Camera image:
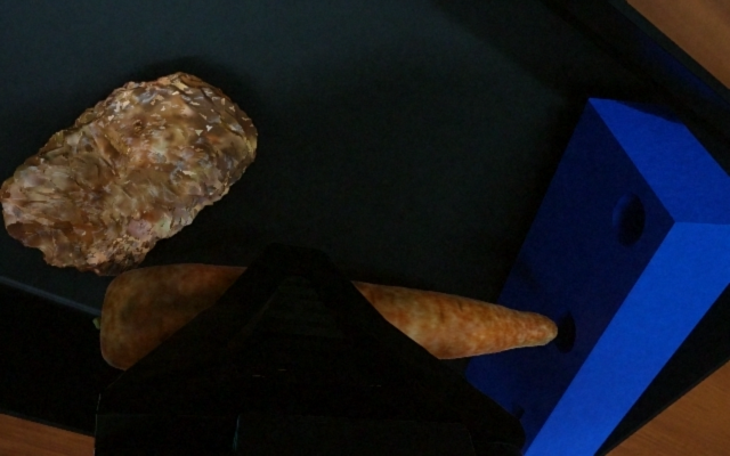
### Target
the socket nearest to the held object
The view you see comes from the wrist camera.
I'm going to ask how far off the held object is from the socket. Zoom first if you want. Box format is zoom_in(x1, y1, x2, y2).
zoom_in(410, 220, 610, 420)
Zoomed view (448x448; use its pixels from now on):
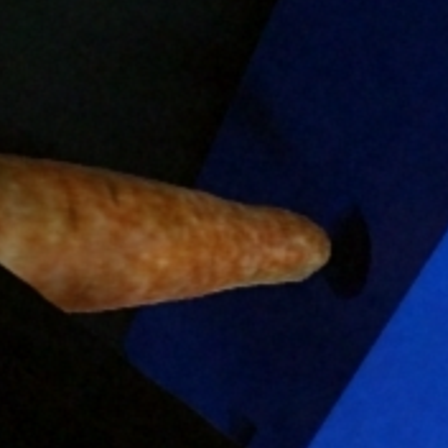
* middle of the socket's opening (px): (344, 247)
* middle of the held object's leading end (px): (327, 247)
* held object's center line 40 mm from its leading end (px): (52, 240)
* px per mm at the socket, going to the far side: 3.8
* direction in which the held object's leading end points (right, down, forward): [0.95, 0.07, 0.29]
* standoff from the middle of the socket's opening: 1.4 mm
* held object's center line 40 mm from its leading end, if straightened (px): (41, 242)
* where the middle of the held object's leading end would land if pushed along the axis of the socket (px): (337, 247)

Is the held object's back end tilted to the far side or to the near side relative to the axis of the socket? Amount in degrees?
near side, 5.8°

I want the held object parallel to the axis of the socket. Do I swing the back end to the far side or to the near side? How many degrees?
far side, 5.8°

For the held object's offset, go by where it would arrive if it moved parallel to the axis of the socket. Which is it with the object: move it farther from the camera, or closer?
Move it closer to the camera, 1.7 mm.

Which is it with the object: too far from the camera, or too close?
Too far from the camera, 1.7 mm.
